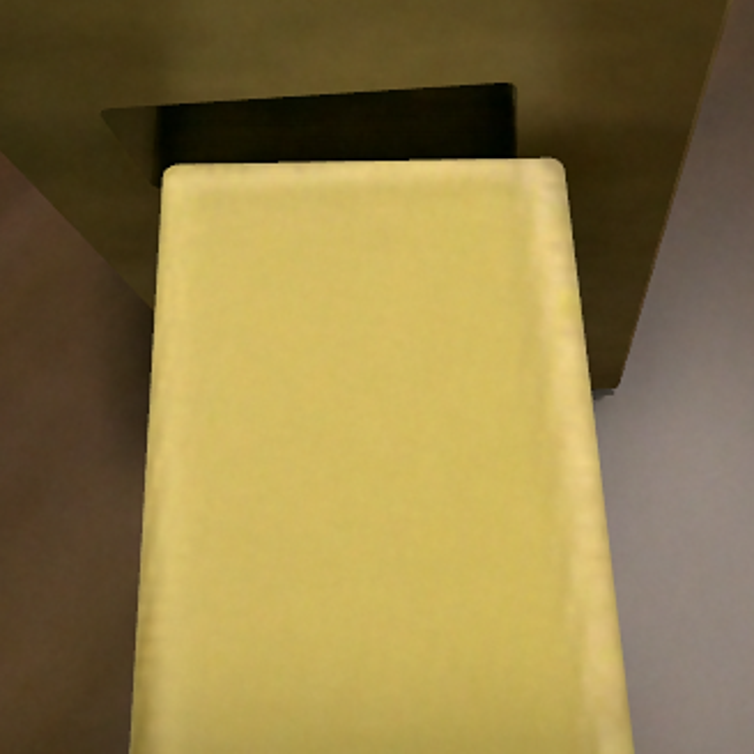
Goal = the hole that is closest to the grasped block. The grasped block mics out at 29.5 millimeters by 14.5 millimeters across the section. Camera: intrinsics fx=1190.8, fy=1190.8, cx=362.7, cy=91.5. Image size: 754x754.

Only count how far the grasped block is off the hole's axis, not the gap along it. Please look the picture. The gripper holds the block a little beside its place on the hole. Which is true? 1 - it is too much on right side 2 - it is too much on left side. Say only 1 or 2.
1
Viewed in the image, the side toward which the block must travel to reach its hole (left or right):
Left
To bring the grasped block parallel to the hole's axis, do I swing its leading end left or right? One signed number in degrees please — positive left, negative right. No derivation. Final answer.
-1
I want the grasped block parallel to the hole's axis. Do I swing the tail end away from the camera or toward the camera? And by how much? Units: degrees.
2 deg away
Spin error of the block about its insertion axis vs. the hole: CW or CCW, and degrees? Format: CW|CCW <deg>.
CW 8
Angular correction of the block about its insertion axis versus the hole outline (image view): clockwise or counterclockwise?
counterclockwise
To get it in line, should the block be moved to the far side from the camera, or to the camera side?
To the camera side, 3.9 mm.
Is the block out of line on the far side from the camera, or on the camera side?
On the far side from the camera, 3.9 mm.
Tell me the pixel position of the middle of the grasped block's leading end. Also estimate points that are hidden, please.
[362, 196]
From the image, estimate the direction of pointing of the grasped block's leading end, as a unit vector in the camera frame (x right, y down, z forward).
[-0.03, -0.88, 0.48]
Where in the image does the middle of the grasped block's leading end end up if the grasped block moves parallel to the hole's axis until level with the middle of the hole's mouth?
[362, 160]
